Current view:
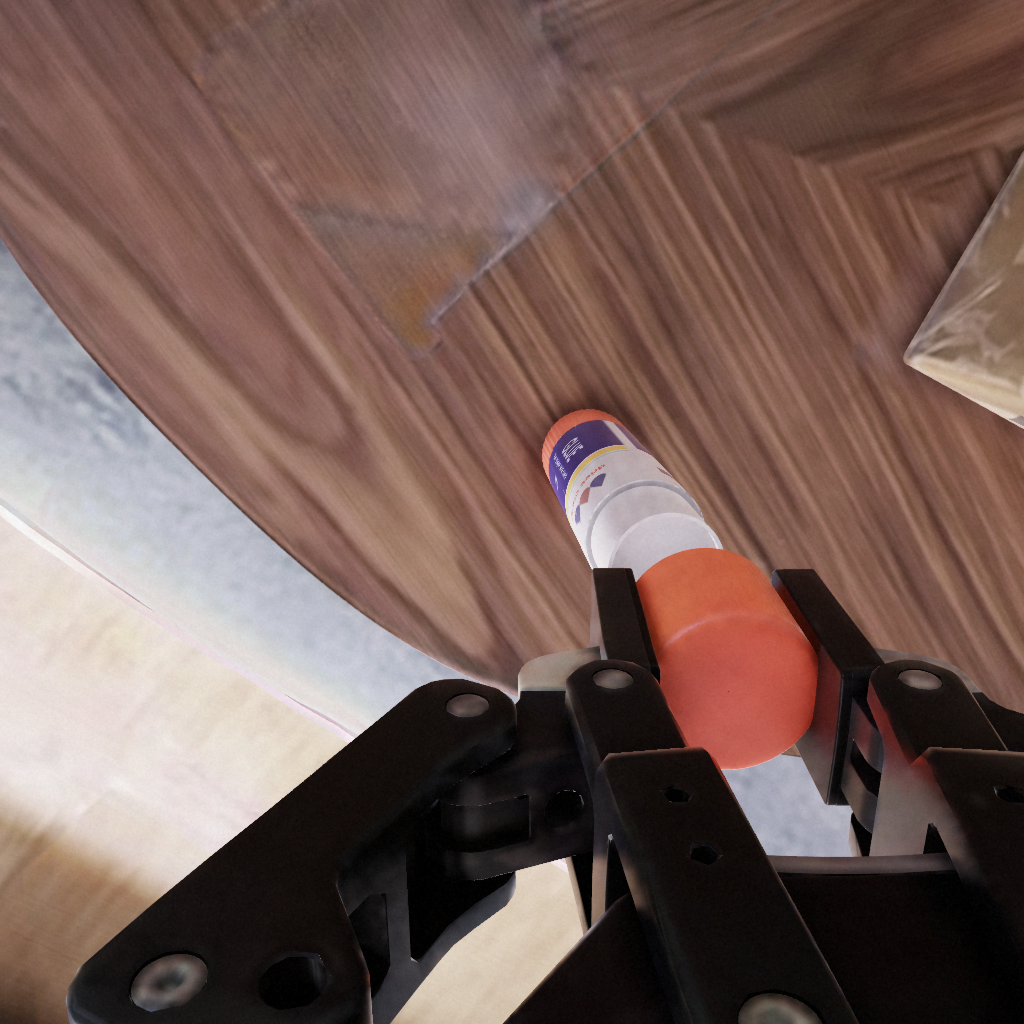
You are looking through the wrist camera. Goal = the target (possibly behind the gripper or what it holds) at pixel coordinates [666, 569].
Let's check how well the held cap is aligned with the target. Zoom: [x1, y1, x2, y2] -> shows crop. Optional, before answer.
[510, 420, 860, 770]
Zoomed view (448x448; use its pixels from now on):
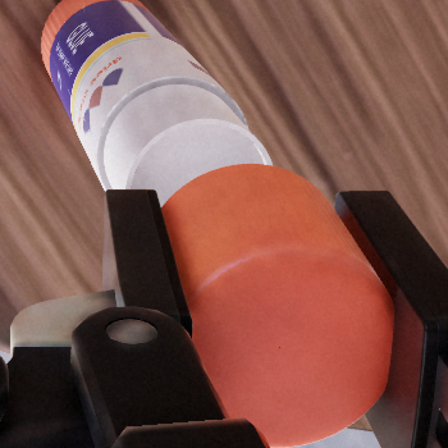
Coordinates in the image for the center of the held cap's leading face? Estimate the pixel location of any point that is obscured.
(243, 257)
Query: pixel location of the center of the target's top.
(200, 191)
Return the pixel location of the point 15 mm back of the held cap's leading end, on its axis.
(267, 309)
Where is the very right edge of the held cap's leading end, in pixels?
(343, 256)
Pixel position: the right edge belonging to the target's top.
(276, 189)
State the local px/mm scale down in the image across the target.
6.1
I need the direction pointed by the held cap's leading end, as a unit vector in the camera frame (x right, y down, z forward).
[-0.01, -0.32, 0.95]
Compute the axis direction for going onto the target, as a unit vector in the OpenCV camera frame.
[-0.09, -0.29, 0.95]
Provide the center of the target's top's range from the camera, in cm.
19.6 cm
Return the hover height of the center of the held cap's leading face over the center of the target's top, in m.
0.0279
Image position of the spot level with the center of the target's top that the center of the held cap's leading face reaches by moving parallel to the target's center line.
(193, 184)
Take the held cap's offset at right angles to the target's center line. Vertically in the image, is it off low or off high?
High
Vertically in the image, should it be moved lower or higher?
Lower
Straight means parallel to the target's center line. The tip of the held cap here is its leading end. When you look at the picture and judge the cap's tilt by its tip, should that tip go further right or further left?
The tip should go further left.
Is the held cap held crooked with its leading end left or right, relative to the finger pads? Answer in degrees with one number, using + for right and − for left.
-1
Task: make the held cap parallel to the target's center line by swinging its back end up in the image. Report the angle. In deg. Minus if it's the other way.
1
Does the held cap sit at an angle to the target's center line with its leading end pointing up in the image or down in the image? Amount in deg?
1 degree up
